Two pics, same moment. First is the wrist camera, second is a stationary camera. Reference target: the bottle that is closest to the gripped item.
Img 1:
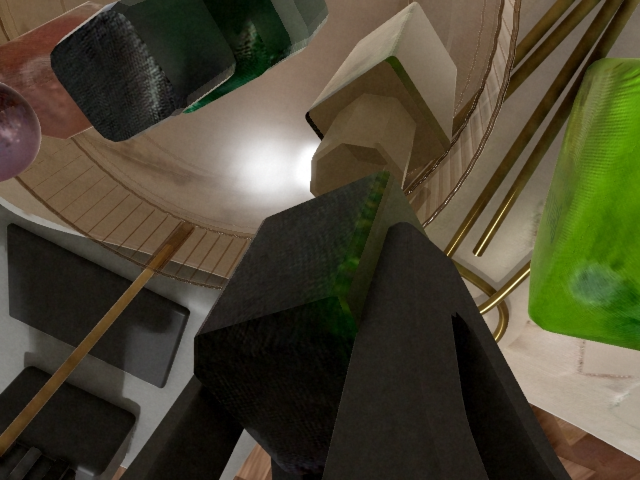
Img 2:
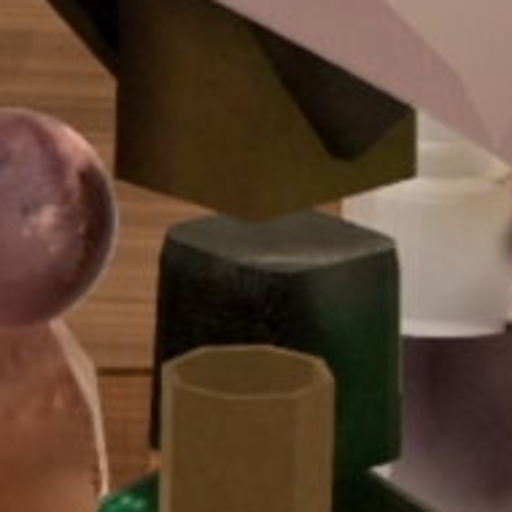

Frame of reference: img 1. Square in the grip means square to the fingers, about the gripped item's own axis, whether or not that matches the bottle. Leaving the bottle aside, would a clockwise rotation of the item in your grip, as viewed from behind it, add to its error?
Yes

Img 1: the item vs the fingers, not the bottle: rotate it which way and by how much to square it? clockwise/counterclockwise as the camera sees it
counterclockwise, 7.7°

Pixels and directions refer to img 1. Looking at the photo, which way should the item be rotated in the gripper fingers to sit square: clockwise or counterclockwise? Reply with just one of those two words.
counterclockwise

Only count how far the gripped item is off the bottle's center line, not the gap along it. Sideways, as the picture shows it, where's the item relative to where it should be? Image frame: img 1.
Too far right

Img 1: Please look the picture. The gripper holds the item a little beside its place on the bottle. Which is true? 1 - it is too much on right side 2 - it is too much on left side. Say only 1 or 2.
1
